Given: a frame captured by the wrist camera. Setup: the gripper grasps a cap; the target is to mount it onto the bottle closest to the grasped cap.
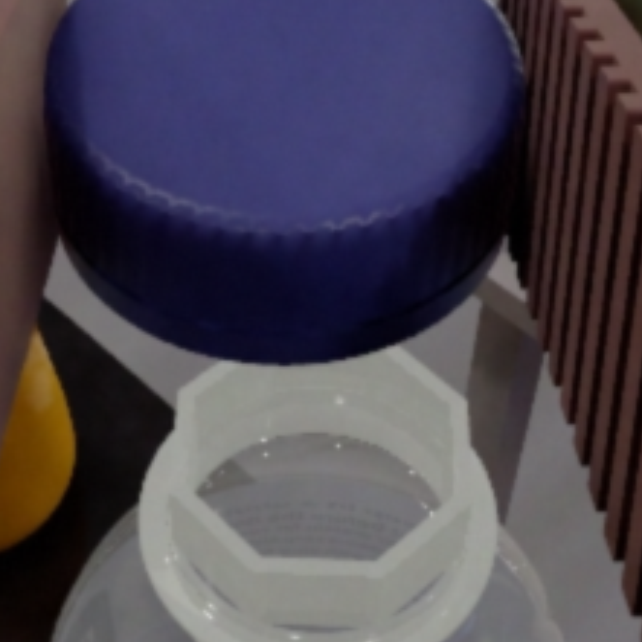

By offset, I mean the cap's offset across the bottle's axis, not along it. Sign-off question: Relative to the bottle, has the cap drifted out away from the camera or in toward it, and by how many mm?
Out away from the camera, 3 mm
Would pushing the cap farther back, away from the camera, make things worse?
Yes
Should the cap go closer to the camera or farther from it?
Closer
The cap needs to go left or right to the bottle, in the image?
Right
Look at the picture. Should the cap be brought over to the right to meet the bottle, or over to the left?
right
